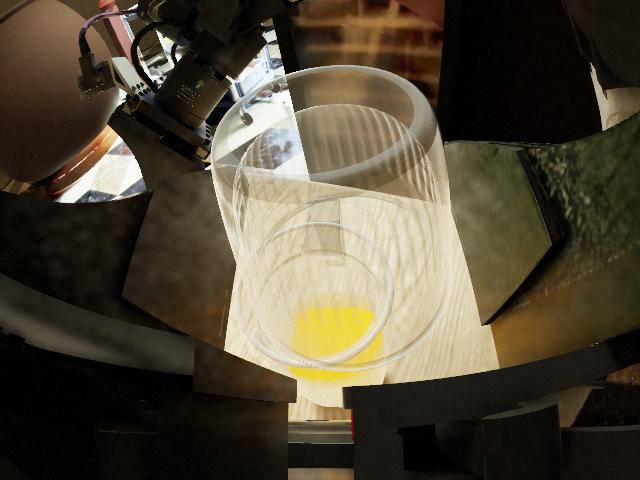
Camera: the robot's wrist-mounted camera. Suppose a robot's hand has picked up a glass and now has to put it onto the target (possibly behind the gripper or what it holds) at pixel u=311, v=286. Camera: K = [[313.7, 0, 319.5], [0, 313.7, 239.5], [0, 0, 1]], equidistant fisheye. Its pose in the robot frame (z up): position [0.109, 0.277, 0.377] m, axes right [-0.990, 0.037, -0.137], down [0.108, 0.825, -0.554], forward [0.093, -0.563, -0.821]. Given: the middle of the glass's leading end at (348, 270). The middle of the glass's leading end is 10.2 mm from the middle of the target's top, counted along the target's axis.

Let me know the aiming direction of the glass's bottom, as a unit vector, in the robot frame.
[-0.03, 0.02, -1.00]
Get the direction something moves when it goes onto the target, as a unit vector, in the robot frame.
[0.00, 0.00, -1.00]
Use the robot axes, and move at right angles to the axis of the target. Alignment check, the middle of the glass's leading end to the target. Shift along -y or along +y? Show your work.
Move right ≈ -17.9 mm, along [-0.99, -0.16, 0.00]
Move farther from the camera ≈ 1.8 mm, along [0.16, -0.99, 0.00]
y: -17.9 × -0.16 + 1.8 × -0.99 = 1.1 mm
Final answer: +y
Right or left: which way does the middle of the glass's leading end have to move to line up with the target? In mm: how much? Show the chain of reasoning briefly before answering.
Bottom at (348, 270), target at (311, 286)
Gap along the axis ≈ 10.2 mm
Pushed straight on, it lands at (350, 280)
Its miss has a component of 39.0 px right
Scale that way ≈ 2.17 px/mm
Offset = 39.0 / 2.17 = 18.0 mm
Final answer: 18.0 mm left
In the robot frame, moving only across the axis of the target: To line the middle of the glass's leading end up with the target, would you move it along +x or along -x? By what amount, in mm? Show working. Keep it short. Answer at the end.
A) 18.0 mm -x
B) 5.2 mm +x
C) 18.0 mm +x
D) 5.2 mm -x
Move right ≈ -17.9 mm, along [-0.99, -0.16, 0.00]
Move farther from the camera ≈ 1.8 mm, along [0.16, -0.99, 0.00]
x: -17.9 × -0.99 + 1.8 × 0.16 = 18.0 mm
Final answer: C
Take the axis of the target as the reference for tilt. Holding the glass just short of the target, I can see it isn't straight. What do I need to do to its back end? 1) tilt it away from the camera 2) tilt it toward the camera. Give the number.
2
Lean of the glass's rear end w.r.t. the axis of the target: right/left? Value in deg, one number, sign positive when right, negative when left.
-1
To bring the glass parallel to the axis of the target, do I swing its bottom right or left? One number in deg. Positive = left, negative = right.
1
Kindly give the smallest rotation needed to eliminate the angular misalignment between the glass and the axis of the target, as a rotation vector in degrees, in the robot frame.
[-1, -2, 0]
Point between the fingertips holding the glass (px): (334, 148)
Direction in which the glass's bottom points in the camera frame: [0.17, 0.57, 0.81]
